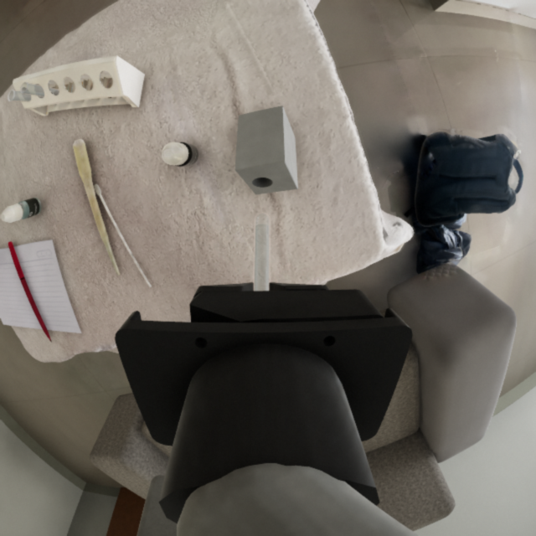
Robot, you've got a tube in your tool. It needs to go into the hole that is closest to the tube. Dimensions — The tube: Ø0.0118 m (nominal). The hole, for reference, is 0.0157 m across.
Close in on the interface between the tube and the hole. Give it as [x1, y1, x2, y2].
[200, 160, 320, 280]
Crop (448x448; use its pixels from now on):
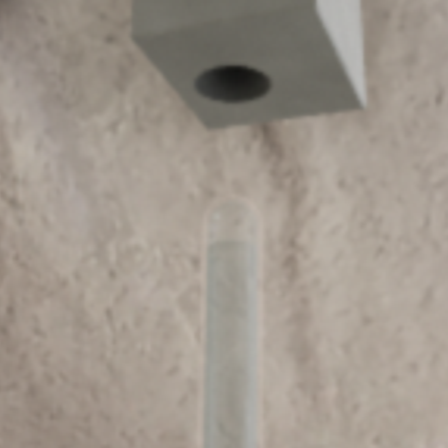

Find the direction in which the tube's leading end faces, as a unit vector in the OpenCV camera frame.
[0.01, -0.97, 0.24]

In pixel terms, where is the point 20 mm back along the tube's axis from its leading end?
(231, 293)

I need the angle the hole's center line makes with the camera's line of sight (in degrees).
61

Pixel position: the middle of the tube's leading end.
(233, 198)

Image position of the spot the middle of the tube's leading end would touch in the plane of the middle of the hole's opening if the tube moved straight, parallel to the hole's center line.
(233, 89)

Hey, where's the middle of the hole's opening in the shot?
(232, 84)

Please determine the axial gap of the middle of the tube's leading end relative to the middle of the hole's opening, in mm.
24.5

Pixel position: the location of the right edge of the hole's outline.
(271, 85)

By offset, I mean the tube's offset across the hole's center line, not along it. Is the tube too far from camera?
Yes

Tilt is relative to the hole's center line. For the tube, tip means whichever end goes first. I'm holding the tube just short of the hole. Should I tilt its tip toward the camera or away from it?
Toward the camera.

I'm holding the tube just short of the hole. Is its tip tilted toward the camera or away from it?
Away from the camera.

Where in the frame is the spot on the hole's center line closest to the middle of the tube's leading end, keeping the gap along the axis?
(232, 194)

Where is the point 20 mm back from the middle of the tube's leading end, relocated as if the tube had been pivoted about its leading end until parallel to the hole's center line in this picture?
(232, 295)
